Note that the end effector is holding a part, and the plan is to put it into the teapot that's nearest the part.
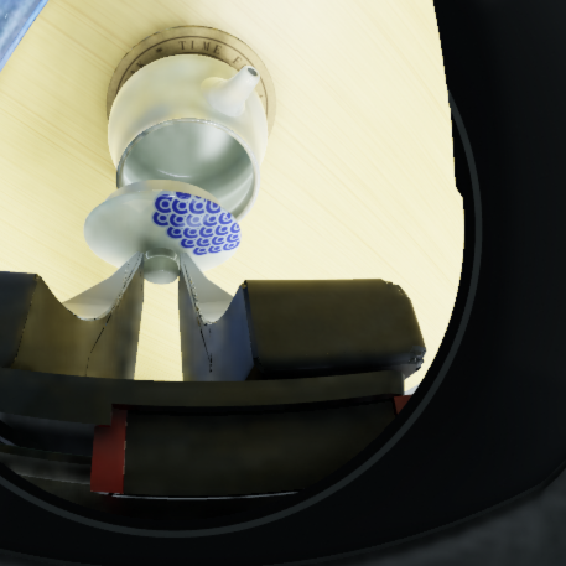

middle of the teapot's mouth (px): [188, 185]
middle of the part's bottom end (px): [163, 217]
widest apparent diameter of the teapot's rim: 135 px
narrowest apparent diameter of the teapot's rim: 114 px
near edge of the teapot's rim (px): [191, 122]
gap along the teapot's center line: 12 mm
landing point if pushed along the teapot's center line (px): [164, 201]

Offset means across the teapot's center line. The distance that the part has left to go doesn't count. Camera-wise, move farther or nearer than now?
Nearer

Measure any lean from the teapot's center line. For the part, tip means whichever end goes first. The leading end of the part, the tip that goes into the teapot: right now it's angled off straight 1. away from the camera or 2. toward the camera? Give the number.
2

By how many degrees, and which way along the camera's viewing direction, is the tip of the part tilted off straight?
18° toward the camera
